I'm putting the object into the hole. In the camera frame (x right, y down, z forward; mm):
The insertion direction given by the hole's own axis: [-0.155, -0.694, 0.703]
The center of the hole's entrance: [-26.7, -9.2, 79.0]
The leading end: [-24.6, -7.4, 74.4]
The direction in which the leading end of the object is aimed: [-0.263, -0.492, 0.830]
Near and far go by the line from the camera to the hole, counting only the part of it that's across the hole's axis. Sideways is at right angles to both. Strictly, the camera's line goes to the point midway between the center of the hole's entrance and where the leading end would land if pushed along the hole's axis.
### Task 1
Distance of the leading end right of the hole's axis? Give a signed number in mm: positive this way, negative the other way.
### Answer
0.7
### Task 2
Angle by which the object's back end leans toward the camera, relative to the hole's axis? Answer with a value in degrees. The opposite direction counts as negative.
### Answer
15
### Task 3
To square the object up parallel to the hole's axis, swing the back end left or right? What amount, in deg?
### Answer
2° left
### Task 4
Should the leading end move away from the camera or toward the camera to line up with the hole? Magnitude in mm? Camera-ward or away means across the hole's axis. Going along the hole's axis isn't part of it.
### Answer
2.2 mm away
